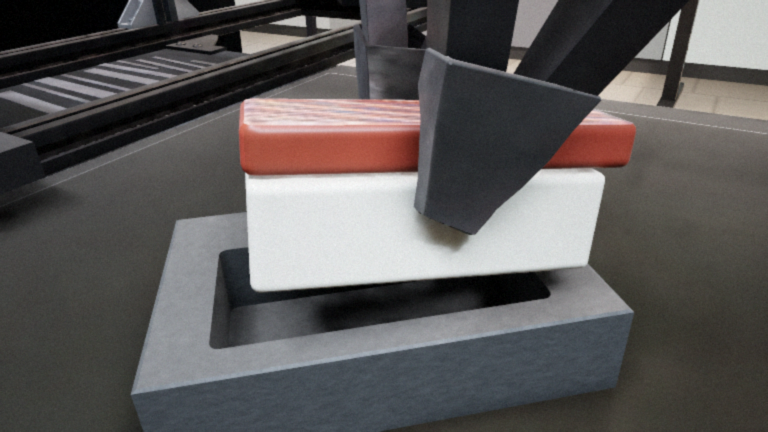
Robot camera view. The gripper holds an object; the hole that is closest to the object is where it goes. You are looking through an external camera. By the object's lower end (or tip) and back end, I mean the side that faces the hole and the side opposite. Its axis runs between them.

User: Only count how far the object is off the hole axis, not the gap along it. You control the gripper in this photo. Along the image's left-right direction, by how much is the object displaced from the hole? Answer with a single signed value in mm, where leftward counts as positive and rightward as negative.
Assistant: -8 mm
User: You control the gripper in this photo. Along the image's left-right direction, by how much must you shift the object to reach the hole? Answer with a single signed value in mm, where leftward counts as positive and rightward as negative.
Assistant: +8 mm
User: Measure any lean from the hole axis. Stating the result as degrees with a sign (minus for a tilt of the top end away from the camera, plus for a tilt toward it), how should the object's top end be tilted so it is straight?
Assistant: +7°
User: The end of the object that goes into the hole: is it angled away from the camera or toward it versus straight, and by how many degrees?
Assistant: Toward the camera, 7°
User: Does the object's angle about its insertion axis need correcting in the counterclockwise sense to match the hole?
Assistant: No.
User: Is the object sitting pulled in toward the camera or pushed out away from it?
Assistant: Pulled in toward the camera, 2 mm.
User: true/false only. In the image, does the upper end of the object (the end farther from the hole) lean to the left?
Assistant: false
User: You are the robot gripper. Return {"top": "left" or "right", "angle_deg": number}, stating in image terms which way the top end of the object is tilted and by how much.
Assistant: {"top": "right", "angle_deg": 4}
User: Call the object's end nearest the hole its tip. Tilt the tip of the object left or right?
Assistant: Right
